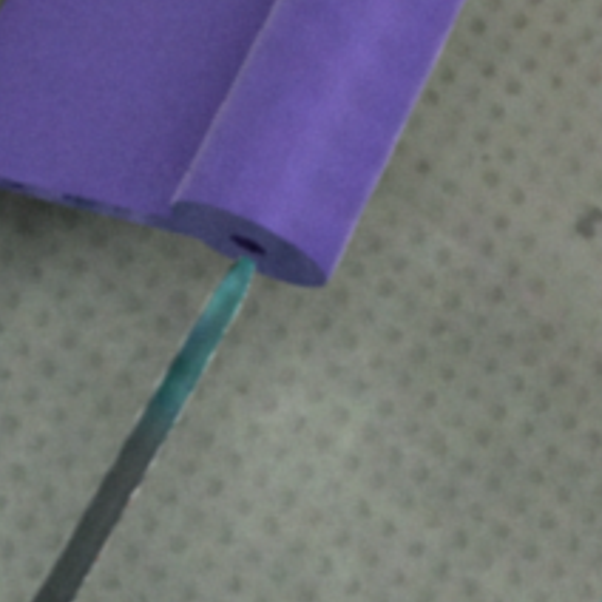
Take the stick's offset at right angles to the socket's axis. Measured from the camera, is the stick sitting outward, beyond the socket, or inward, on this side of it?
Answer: Inward
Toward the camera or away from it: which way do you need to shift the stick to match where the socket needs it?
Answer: Away
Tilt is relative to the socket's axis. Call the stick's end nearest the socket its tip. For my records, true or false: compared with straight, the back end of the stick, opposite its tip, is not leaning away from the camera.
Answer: True
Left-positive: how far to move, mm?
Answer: 0.7 mm
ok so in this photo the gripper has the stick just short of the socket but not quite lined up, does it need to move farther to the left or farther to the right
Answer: farther to the left
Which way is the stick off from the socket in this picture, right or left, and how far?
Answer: Right, 0.7 mm
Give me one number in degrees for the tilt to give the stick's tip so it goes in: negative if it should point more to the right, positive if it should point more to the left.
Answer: +3.1°
